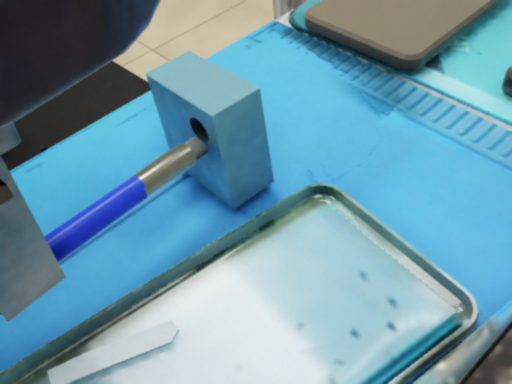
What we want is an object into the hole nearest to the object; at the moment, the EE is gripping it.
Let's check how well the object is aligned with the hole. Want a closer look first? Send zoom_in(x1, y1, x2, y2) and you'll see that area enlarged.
zoom_in(130, 80, 270, 220)
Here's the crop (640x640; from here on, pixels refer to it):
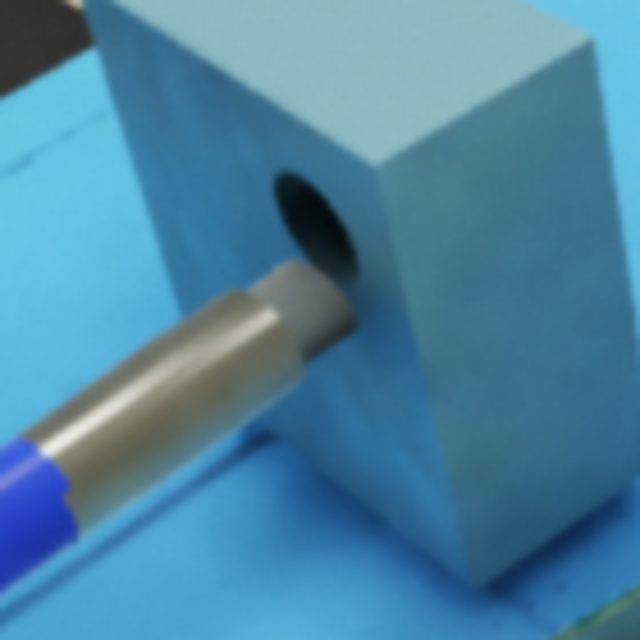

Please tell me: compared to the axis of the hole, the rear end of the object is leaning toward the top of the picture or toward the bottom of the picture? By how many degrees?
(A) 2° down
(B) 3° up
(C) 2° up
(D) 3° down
D

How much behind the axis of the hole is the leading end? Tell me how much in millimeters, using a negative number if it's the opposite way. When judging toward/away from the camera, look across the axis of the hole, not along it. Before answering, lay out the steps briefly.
Leading end at (320, 296), hole at (316, 229)
Gap along the axis ≈ 1.8 mm
Pushed straight in, it lands at (338, 285)
Its miss has a component of 9.6 px away from the viewer
Scale that way ≈ 4.83 px/mm
Offset = 9.6 / 4.83 = 2.0 mm
=> 2.0

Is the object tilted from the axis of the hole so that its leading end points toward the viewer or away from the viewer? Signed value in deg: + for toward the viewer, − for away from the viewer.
-6
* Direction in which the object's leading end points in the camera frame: [0.67, -0.55, 0.49]
